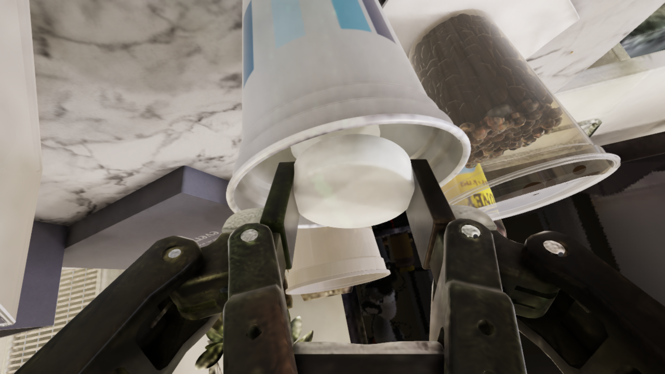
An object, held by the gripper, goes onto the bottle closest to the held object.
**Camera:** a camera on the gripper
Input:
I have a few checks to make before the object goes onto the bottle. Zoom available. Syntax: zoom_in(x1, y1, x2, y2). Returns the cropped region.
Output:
zoom_in(300, 60, 470, 230)
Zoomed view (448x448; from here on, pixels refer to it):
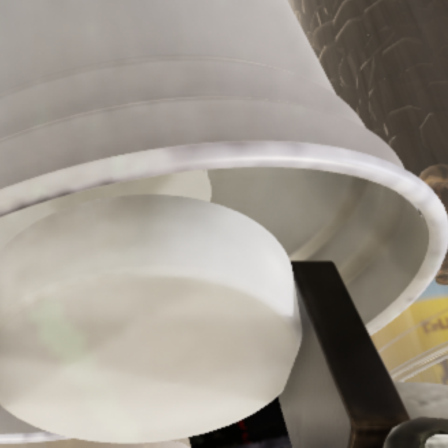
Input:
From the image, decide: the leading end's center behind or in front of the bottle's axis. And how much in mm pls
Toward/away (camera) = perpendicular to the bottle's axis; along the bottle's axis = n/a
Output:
8 mm in front
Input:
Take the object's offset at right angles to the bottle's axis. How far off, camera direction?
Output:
8 mm too close to the camera.
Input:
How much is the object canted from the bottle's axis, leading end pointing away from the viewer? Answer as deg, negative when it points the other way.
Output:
13
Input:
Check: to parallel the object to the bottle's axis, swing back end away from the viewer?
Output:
yes
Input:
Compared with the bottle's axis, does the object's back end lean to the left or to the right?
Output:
left
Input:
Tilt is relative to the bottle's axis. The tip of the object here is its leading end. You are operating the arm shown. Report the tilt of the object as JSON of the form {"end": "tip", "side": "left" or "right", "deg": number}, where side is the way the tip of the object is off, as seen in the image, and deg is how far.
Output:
{"end": "tip", "side": "right", "deg": 8}
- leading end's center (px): (136, 300)
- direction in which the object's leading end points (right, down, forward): [-0.02, -0.83, 0.56]
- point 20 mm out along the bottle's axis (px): (118, 327)
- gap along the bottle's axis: 20 mm
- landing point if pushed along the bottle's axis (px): (110, 191)
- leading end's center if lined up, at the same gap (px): (118, 324)
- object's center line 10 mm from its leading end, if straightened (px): (150, 360)
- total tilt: 15°
